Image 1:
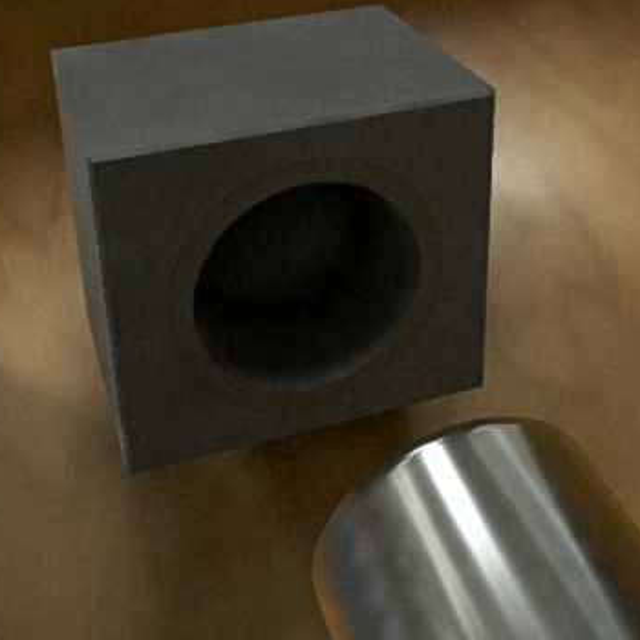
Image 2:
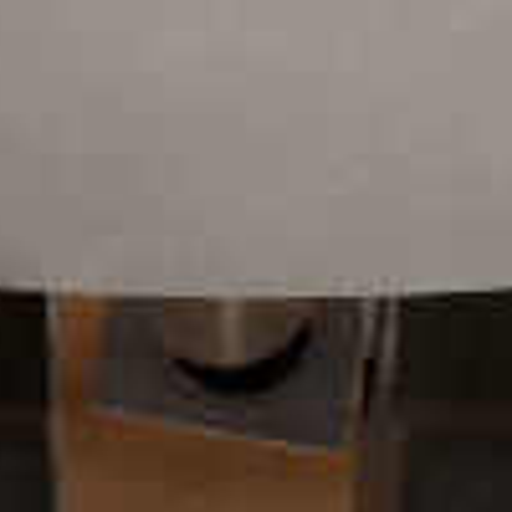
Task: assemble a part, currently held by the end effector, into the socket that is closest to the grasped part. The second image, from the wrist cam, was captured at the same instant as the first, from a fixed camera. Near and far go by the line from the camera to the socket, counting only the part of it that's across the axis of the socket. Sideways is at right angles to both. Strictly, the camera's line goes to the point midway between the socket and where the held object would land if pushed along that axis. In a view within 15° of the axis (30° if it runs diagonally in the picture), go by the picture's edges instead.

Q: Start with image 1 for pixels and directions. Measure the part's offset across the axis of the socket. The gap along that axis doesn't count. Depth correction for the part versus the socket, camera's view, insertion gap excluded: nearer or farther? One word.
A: nearer
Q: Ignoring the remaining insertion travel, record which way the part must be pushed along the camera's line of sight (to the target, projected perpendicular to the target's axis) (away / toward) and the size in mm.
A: Toward, 4.1 mm
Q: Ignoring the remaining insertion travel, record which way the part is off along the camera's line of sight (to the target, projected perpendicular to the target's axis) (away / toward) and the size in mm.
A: Away, 4.1 mm
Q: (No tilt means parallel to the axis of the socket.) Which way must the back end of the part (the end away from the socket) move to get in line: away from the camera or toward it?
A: Toward it
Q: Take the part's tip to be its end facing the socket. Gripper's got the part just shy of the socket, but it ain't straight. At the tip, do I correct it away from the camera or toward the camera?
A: Away
